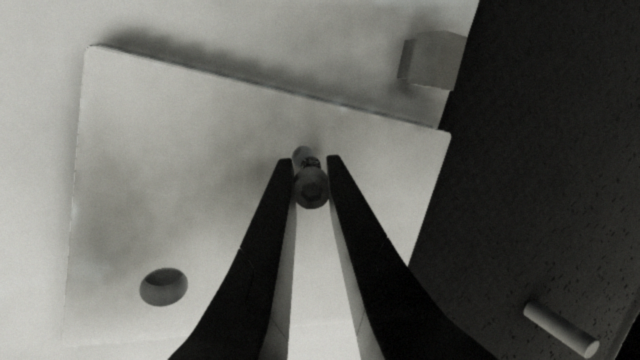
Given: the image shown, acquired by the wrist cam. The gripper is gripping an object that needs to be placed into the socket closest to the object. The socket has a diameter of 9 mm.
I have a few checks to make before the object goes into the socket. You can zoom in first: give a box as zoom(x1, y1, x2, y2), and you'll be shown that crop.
zoom(260, 120, 380, 240)
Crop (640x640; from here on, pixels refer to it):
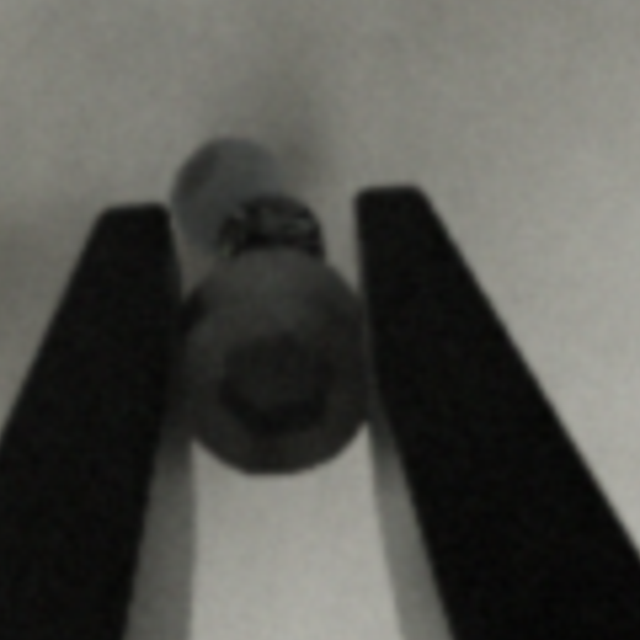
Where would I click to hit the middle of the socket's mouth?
(229, 196)
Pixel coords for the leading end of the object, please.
(271, 243)
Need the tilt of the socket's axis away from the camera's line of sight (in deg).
26.6
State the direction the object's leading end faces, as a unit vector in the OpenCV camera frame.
[-0.03, -0.34, 0.94]
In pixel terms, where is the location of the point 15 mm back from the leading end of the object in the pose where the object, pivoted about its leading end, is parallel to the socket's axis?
(357, 305)
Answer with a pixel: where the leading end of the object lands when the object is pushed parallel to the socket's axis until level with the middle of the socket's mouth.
(253, 230)
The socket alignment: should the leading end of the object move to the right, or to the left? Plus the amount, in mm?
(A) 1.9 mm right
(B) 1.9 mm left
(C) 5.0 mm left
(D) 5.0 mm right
B
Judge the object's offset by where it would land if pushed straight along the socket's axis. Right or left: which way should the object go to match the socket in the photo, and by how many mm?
Left, 1.9 mm
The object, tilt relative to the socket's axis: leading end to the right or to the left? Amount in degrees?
22.3 deg right
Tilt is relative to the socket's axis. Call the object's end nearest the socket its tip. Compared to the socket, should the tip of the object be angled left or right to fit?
Left.
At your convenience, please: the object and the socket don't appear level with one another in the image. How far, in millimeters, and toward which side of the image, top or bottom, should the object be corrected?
Toward the top, 2.9 mm
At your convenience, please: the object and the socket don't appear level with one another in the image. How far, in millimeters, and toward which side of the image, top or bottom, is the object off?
Toward the bottom, 2.9 mm
